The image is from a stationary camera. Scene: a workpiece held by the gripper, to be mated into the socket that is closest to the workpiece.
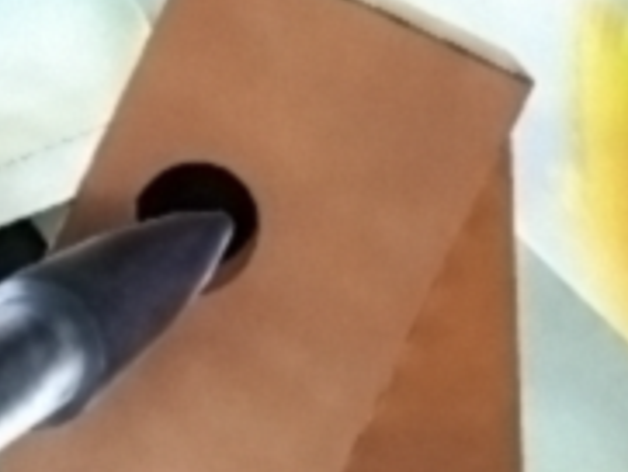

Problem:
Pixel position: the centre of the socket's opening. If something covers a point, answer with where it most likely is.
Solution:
(193, 228)
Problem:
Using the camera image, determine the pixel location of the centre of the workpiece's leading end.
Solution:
(220, 225)
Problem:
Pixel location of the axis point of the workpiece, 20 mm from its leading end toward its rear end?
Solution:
(95, 310)
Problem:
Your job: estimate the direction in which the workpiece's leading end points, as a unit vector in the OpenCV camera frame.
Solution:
[0.45, -0.29, 0.84]
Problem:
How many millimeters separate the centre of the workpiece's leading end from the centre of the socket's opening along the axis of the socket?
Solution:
Unclear from nearly end-on: about 0 to 8 mm. A look from the side would settle it.
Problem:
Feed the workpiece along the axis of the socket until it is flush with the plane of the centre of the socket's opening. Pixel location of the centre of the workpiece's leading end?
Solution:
(220, 222)
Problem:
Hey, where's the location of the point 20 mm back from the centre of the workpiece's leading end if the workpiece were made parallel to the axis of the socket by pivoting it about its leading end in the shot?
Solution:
(217, 254)
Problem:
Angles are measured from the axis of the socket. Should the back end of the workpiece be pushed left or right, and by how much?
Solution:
Right, 23°
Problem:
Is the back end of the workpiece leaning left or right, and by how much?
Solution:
Left, 23°
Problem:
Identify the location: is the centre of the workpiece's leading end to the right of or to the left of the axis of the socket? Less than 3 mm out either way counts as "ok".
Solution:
ok
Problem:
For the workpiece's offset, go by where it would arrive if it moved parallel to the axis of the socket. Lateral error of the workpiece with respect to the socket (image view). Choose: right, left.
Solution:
Right
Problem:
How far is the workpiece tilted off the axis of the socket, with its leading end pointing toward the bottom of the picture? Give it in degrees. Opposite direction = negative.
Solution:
-11
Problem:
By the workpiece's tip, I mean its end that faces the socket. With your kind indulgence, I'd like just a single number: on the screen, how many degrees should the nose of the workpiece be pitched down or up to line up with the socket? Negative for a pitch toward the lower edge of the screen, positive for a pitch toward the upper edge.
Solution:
-11°
